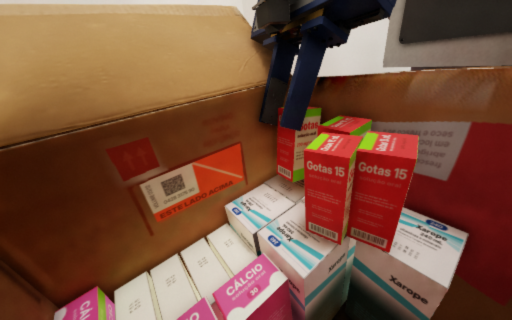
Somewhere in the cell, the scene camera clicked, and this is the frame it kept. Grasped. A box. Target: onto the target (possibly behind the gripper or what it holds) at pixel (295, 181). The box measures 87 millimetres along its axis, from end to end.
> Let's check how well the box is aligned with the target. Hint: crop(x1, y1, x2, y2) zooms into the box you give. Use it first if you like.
crop(230, 90, 370, 230)
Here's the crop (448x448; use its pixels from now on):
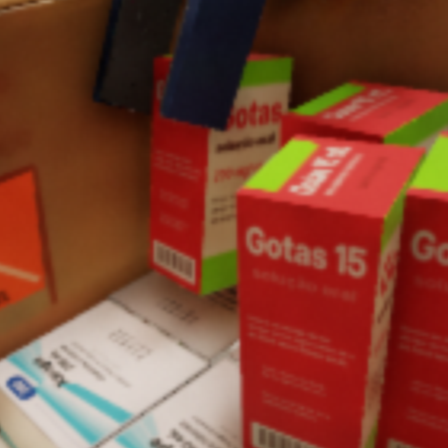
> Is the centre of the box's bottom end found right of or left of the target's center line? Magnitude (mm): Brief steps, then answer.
Bottom at (208, 270), target at (208, 291)
Gap along the axis ≈ 11.9 mm
Pushed straight on, it lands at (210, 293)
Its miss has a component of 1.6 px right
Scale that way ≈ 2.35 px/mm
Offset = 1.6 / 2.35 = 0.7 mm
Final answer: right, 0.7 mm
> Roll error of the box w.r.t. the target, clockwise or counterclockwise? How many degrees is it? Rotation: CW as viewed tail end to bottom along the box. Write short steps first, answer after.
Across its bottom, its midline runs from (172, 281) to (242, 259)
Matched to the target, that would run from (175, 282) to (239, 258)
So it's rolled about 5° clockwise
Final answer: clockwise, 5°
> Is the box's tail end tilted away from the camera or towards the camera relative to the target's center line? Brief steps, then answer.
If it were straight, the box would be seen about 56° from end-on
It's seen about 66° from end-on
Its tail end leans 66 - 56 = 10° away from the camera, so its bottom points towards the camera
Final answer: away
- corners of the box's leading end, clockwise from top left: (148, 267), (216, 247), (271, 273), (200, 296)
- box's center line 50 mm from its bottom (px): (216, 154)
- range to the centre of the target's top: 27.2 cm
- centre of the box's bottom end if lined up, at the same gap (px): (207, 268)
